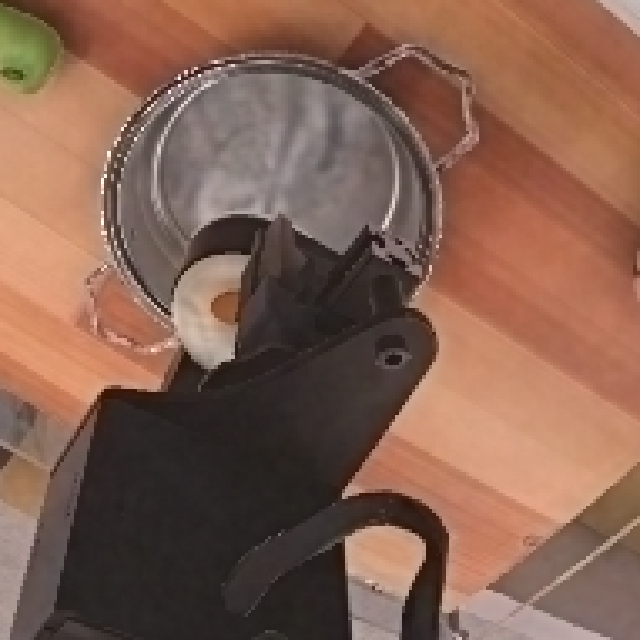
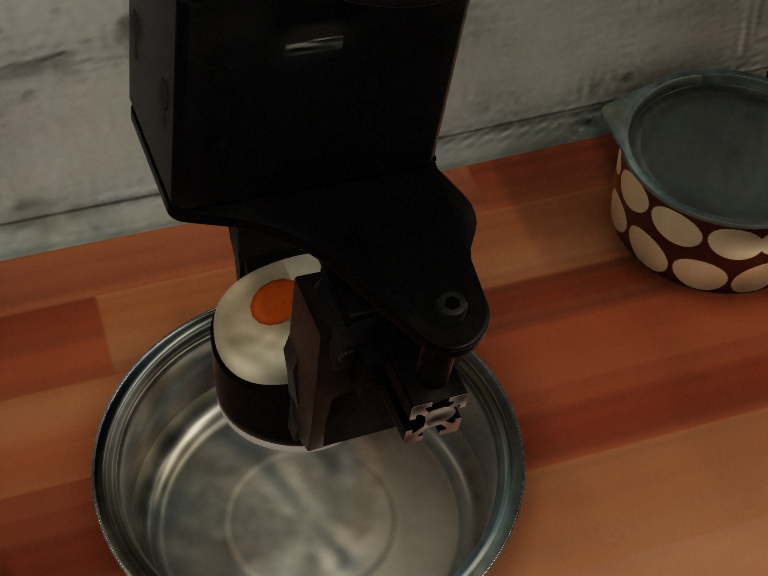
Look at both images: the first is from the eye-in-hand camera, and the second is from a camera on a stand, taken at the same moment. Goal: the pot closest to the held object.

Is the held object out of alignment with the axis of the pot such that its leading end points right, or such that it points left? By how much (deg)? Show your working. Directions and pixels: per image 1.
Leading end at (258, 269)
10 mm back along its center line: (254, 290)
If it were straight, that would be at (255, 290)
The difference has a component of 0.1 px left
At about 4.11 px/mm, that's 0.1 / 4.11 = 0.0 mm
Its back end leans asin(0.0 / 10) = 0° that way
So: 0°
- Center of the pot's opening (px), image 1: (268, 223)
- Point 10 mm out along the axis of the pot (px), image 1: (266, 239)
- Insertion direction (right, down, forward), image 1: [0.06, -0.38, 0.92]
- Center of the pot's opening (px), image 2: (309, 452)
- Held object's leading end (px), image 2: (306, 386)
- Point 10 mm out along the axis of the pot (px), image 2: (309, 427)
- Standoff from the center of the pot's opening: 26.4 mm
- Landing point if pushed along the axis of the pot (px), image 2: (308, 454)
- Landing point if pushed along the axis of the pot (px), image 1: (266, 223)
